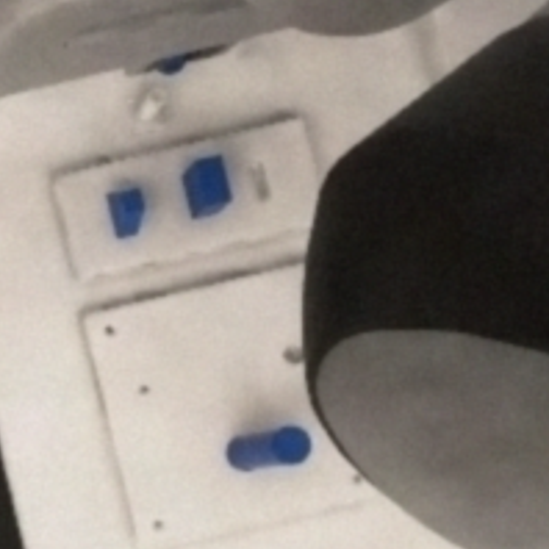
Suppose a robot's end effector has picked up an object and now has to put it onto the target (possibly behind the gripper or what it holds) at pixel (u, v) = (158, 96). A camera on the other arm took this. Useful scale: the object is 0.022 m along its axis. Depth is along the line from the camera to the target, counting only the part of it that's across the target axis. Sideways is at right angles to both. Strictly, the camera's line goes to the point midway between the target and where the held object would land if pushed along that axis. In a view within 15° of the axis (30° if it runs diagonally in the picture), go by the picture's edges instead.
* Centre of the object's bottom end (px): (168,61)
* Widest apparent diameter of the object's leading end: 34 px
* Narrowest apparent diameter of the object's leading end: 29 px
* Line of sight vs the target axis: 32 degrees
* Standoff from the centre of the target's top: 22 mm
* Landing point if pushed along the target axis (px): (150,88)
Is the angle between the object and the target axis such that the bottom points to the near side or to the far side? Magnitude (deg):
Can't tell exactly from this view: probably between 16 degrees to the near side and 19 degrees to the far side. A closer look or another angle would help.
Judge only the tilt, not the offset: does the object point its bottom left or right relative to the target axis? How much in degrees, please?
Unclear from this view: somewhere between 15 degrees left and 20 degrees right. I'd look again from closer, or from another side.
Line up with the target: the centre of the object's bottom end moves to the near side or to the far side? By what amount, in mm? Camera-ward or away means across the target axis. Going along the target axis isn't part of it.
Near side, 1 mm
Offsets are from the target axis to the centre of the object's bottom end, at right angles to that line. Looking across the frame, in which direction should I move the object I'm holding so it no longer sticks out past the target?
To the right.
